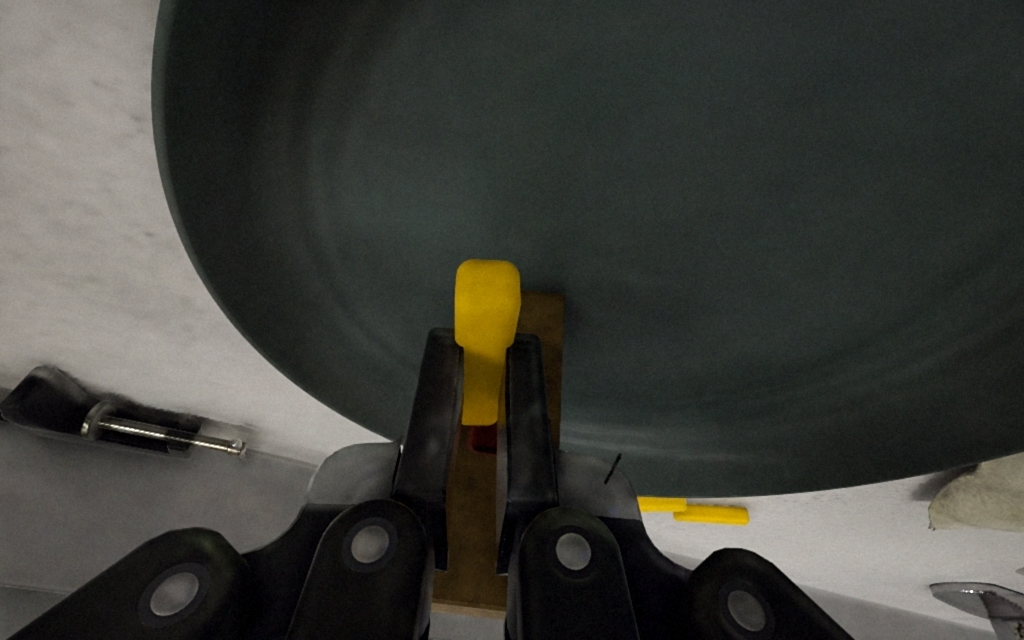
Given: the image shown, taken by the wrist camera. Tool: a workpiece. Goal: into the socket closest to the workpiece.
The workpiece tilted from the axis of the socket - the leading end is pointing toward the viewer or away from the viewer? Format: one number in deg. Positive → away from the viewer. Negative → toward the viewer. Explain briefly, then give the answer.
If it were straight, the workpiece would be seen about 25° from end-on
It's seen about 23° from end-on
Its rear end leans 25 - 23 = 2° toward the viewer, so its leading end points away from the viewer
Final answer: 2
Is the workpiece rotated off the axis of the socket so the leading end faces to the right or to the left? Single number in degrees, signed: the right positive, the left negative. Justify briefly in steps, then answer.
Leading end at [477, 408]
50 mm back along its center line: [488, 288]
If it were straight, that would be at [486, 283]
The difference has a component of 2.4 px to the right
At about 5.9 px/mm, that's 2.4 / 5.9 = 0.4 mm
Its rear end leans asin(0.4 / 50) = 0° that way
Final answer: 0
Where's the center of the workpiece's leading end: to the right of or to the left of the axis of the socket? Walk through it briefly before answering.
Leading end at [477, 408], socket at [492, 432]
Gap along the axis ≈ 10.7 mm
Pushed straight in, it lands at [475, 424]
Its miss has a component of 17.6 px to the left
Scale that way ≈ 3.63 px/mm
Offset = 17.6 / 3.63 = 4.8 mm
Final answer: Left
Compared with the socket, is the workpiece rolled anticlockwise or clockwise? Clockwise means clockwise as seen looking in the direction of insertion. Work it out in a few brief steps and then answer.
Across its leading end, its midline runs from [457, 407] to [496, 408]
Matched to the socket, that would run from [457, 405] to [496, 410]
So it's rolled about 7° anticlockwise
Final answer: Anticlockwise
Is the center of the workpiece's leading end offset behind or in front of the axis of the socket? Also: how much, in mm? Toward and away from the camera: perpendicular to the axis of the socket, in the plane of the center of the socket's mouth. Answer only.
1.7 mm behind
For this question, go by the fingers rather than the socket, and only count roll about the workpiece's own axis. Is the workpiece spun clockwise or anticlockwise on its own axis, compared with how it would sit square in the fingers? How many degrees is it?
3 degrees anticlockwise
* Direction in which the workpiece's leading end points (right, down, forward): [-0.10, 0.56, 0.82]
